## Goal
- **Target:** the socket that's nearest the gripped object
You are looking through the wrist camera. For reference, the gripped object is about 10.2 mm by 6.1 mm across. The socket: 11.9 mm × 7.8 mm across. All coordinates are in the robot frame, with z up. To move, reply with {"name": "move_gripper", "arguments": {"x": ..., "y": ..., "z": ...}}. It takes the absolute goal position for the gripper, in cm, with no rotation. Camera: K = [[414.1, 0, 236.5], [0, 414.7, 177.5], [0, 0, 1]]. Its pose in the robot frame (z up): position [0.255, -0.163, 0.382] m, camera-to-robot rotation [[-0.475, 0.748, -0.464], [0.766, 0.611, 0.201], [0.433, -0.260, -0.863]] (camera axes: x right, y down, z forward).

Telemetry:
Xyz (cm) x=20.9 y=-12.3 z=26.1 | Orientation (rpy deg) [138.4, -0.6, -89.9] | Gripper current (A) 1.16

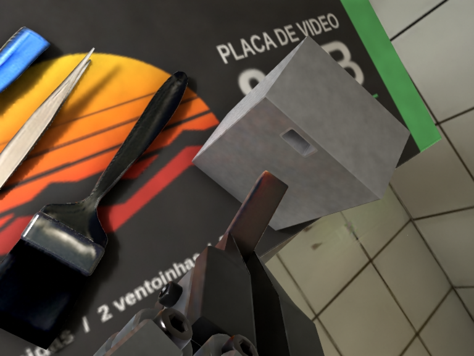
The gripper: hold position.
{"name": "move_gripper", "arguments": {"x": 20.9, "y": -12.3, "z": 26.1}}
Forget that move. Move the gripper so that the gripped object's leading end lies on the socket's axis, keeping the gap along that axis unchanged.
{"name": "move_gripper", "arguments": {"x": 20.9, "y": -12.3, "z": 26.1}}
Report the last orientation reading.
[138.4, -0.6, -89.9]
